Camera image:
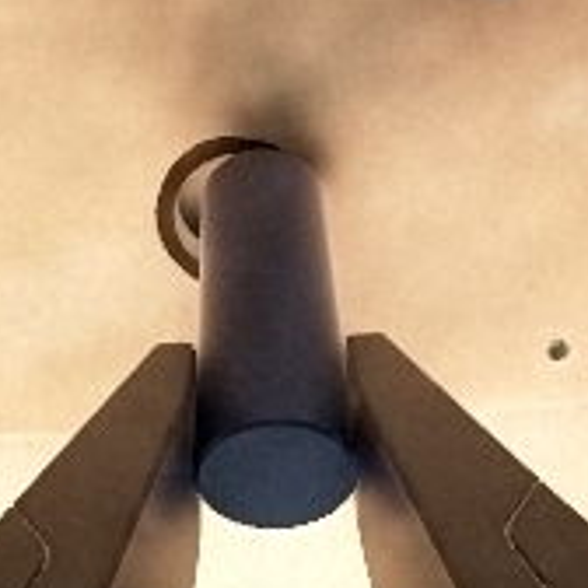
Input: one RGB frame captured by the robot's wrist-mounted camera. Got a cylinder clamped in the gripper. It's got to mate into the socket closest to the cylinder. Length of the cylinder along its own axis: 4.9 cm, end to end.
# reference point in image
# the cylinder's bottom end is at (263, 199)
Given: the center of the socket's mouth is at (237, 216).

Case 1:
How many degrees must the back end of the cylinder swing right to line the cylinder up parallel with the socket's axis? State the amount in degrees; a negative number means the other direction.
-0.1
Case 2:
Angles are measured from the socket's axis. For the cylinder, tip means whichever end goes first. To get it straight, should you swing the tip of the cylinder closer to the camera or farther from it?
farther
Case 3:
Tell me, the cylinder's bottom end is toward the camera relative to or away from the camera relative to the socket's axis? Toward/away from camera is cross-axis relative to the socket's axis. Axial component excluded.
toward
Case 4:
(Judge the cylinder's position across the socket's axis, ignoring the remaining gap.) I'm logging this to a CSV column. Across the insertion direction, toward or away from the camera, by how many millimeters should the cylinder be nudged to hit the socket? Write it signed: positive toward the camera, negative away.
-3.2
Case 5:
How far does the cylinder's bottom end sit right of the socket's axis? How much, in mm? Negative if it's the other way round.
3.5
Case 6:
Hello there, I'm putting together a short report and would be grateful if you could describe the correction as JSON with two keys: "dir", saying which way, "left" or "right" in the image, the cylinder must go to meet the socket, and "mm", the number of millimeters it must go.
{"dir": "left", "mm": 3.5}
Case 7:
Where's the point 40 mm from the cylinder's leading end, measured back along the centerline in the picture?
(273, 414)
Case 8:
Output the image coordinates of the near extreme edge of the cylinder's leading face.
(262, 146)
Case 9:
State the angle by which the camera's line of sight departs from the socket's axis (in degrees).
19.8°
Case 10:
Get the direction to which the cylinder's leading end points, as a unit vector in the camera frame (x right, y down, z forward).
[-0.02, -0.54, 0.84]
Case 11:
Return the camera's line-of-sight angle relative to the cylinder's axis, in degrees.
33.4°
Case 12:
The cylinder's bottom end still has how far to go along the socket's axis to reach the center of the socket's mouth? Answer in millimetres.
2.5 mm
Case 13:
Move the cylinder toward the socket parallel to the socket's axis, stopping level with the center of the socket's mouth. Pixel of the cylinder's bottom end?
(262, 193)
